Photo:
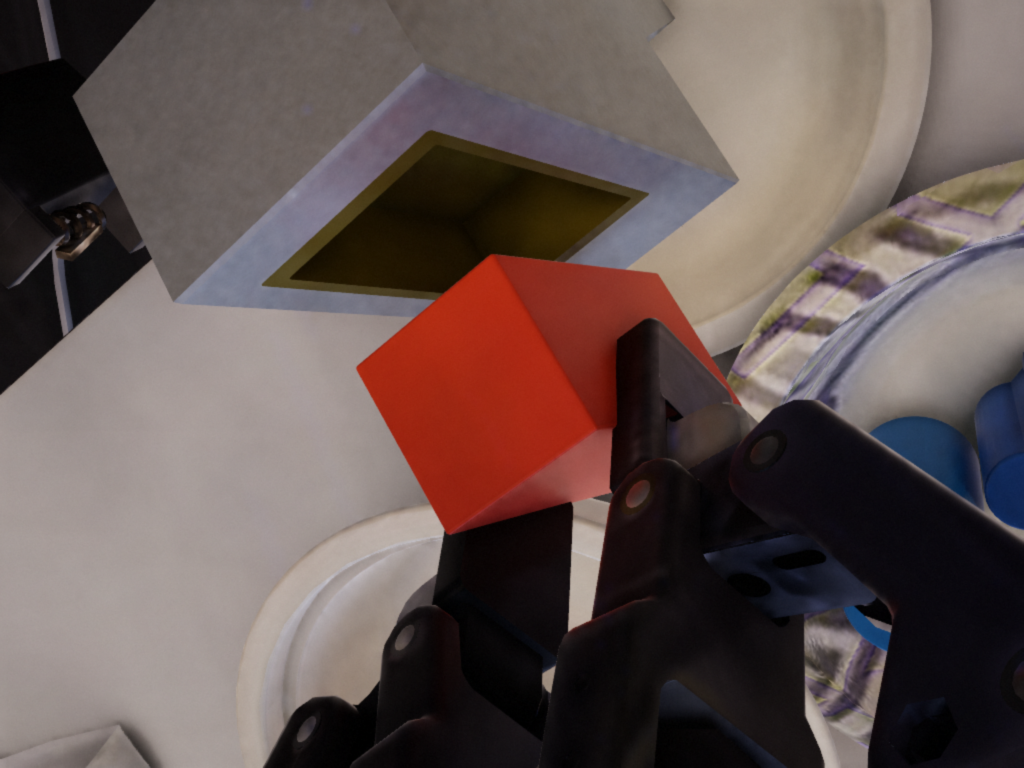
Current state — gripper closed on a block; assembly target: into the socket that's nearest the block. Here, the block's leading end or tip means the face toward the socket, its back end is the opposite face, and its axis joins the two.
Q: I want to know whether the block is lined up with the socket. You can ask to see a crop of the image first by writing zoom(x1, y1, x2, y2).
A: zoom(130, 0, 750, 620)
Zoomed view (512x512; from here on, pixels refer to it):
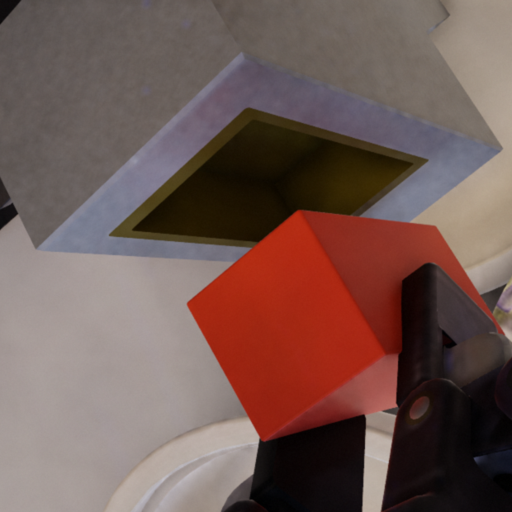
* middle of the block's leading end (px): x=322, y=259
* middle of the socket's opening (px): x=286, y=193
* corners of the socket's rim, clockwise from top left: x=130, y=230, x=252, y=119, x=414, y=163, x=310, y=246
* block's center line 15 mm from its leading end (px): x=359, y=322
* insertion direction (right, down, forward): [-0.48, -0.84, 0.27]
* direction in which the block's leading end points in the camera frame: [-0.49, -0.84, 0.25]
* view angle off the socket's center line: 68 degrees
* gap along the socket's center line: 12 mm
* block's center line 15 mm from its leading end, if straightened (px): x=358, y=323
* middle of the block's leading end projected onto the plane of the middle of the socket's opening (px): x=294, y=211
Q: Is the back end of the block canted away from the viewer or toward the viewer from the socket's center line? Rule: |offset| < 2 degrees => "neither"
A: neither
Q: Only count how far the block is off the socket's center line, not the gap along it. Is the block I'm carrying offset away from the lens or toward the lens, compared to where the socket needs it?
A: It's offset away from the lens.
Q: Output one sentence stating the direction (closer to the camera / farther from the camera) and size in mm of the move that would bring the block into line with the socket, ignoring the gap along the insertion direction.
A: Move it 10 mm closer to the camera.
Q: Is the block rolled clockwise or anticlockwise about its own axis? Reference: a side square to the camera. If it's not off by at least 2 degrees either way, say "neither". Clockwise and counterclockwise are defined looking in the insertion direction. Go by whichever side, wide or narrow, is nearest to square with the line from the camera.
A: anticlockwise
